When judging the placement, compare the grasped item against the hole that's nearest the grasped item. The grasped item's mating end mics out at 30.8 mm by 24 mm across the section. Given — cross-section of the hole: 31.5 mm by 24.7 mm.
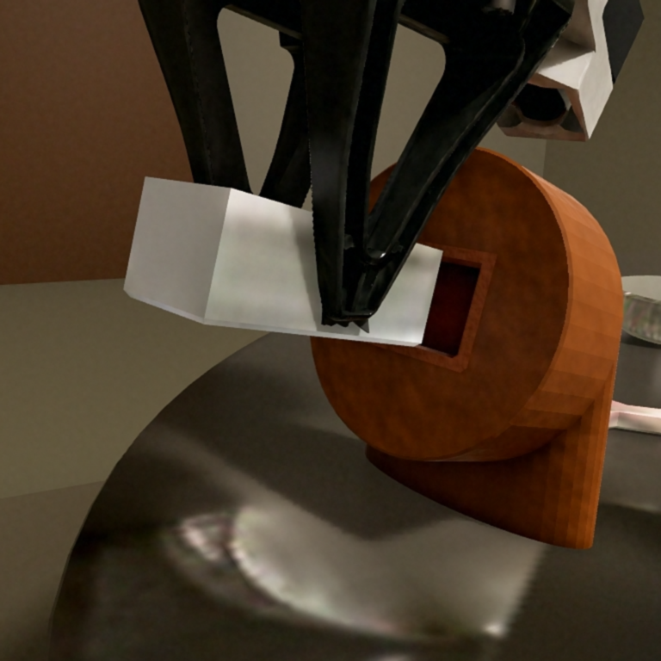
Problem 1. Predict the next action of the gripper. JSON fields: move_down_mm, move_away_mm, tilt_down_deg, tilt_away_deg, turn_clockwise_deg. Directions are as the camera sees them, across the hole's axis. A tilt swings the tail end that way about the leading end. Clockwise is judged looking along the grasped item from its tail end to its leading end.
{"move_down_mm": 0.3, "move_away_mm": -3.6, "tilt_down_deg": -3, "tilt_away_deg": 1, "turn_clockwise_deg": 0}
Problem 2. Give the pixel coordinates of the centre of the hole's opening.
[420, 299]
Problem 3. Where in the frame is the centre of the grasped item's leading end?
[384, 288]
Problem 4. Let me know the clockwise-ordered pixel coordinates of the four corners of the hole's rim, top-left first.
[387, 246], [482, 263], [456, 359], [365, 331]
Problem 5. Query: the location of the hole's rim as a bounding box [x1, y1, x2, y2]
[365, 246, 482, 359]
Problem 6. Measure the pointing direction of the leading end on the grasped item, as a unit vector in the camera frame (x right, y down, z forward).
[0.69, 0.08, 0.72]
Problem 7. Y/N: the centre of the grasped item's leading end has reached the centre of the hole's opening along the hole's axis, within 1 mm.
no
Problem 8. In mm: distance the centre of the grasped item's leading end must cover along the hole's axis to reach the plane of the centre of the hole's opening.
10.7 mm
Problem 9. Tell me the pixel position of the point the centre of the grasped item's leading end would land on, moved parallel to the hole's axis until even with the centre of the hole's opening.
[410, 295]
